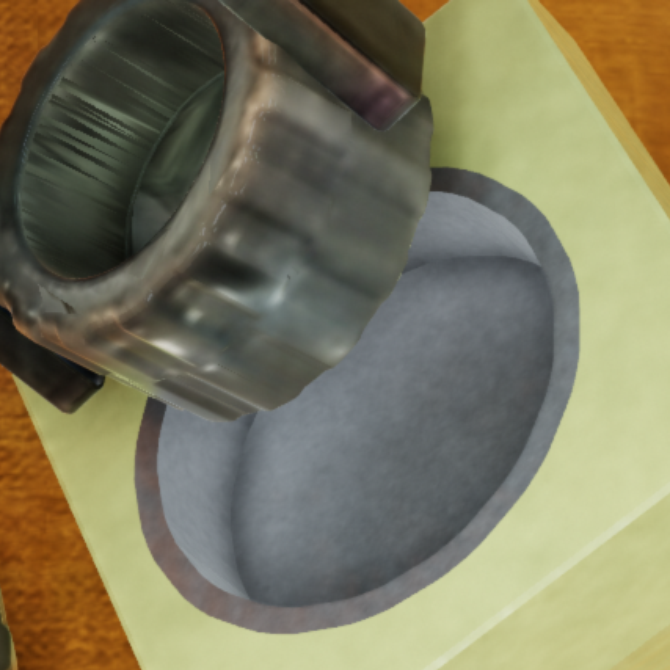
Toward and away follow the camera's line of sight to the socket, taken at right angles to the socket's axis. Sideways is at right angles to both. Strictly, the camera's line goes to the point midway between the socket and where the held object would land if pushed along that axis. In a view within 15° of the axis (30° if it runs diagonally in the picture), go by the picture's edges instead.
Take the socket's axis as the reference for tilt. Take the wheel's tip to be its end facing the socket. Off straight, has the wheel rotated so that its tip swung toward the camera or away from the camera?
Toward the camera
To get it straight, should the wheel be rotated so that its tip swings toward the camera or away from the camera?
Away from the camera
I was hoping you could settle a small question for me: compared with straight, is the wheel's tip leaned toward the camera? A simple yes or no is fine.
Yes
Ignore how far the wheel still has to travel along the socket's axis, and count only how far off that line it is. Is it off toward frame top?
Yes
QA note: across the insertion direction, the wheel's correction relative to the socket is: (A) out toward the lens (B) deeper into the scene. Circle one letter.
A
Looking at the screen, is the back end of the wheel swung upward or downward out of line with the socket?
downward
